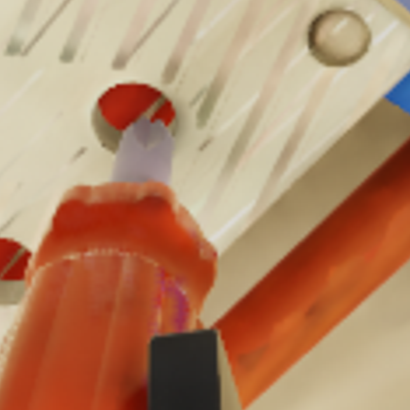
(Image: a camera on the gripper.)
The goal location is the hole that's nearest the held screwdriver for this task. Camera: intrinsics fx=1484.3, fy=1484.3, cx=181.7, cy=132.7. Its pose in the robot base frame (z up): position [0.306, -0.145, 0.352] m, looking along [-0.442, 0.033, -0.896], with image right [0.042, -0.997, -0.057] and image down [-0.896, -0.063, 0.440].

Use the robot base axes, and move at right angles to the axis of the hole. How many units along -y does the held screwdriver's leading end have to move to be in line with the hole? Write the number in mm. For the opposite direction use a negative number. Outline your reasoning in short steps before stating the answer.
Move right ≈ -3.1 mm, along [-0.14, -0.99, 0.00]
Move to the far side ≈ 0.1 mm, along [-0.99, 0.14, 0.00]
y: -3.1 × -0.99 + 0.1 × 0.14 = 3.1 mm
=> -3.1
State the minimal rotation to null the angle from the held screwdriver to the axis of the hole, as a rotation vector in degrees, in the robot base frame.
[0, -7, 0]
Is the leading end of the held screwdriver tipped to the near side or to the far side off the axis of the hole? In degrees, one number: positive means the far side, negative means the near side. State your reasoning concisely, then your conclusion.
If it were straight, the held screwdriver would be seen about 26° from end-on
It's seen about 19° from end-on
Its tail end leans 26 - 19 = 7° to the near side, so its leading end points to the far side
=> 7
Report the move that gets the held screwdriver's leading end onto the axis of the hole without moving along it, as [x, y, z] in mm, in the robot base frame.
[0.3, 3.1, 0.0]
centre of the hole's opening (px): (133, 121)
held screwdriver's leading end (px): (150, 129)
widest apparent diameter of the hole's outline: 84 px
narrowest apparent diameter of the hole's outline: 75 px
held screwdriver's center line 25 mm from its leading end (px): (140, 180)
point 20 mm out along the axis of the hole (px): (123, 174)
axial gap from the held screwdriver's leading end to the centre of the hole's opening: 2.1 mm
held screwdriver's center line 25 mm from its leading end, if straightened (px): (138, 198)
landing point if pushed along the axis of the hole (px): (151, 123)
